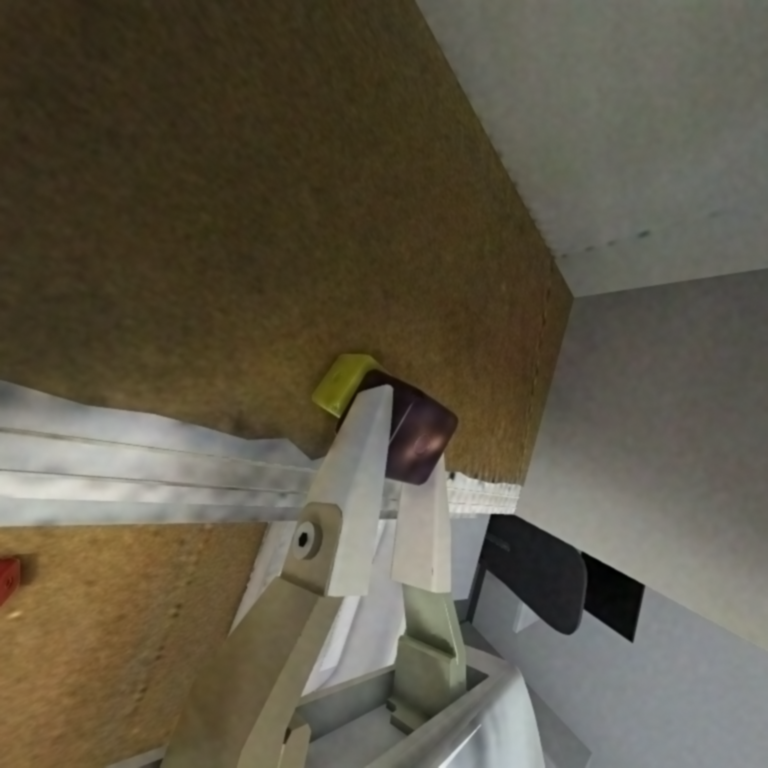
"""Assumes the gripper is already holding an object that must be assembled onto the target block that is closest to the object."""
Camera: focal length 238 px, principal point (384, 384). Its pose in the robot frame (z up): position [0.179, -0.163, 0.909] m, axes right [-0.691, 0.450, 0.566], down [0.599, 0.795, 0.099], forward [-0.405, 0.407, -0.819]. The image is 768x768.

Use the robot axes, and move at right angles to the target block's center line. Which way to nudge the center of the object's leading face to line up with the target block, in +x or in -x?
-x
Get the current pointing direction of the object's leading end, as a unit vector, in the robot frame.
[-0.11, -0.18, -0.98]
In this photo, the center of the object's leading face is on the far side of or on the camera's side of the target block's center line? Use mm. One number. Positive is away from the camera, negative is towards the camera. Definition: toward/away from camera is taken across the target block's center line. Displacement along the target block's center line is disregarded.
-2
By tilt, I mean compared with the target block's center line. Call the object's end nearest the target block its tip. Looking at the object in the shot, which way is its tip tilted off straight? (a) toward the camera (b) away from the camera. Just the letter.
a
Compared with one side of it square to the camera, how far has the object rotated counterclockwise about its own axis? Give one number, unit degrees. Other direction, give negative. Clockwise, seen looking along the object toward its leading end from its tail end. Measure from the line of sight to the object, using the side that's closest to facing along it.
7
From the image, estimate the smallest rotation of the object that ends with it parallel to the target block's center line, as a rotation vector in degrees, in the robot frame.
[10, -6, 0]
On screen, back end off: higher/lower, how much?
Lower, 11°
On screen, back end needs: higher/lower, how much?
Higher, 11°
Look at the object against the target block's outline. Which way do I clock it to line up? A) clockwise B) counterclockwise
A
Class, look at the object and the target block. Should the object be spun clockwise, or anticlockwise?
clockwise
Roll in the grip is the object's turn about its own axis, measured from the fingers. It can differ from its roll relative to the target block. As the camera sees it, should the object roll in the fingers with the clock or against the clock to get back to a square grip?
with the clock
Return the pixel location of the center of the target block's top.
(373, 398)
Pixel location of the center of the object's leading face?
(374, 410)
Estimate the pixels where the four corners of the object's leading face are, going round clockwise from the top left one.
(368, 365), (411, 393), (380, 447), (330, 430)
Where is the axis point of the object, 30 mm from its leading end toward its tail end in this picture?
(413, 438)
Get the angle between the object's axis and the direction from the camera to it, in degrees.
41°
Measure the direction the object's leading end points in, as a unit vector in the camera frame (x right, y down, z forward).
[-0.56, -0.30, 0.77]
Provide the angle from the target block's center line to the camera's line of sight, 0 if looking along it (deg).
33°
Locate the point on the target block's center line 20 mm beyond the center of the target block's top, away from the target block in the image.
(396, 404)
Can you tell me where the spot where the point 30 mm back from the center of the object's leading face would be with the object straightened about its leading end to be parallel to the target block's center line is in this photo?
(414, 424)
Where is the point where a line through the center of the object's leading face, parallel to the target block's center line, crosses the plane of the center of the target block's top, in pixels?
(367, 407)
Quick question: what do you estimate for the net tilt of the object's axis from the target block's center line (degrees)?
12°
